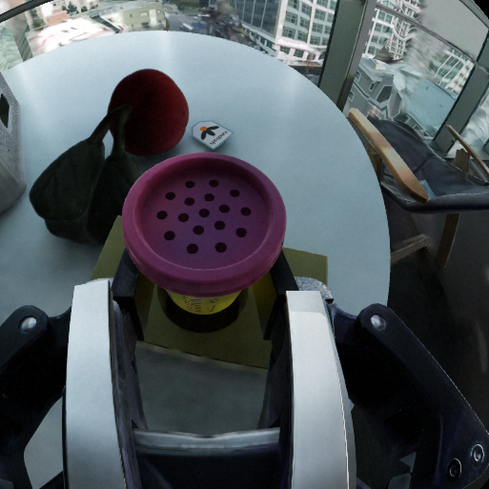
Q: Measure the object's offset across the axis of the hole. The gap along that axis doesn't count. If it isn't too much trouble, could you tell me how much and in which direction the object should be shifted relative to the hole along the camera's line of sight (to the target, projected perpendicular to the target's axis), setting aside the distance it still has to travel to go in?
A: 4.9 mm toward the camera

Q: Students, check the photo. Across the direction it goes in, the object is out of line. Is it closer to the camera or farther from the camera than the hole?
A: Farther
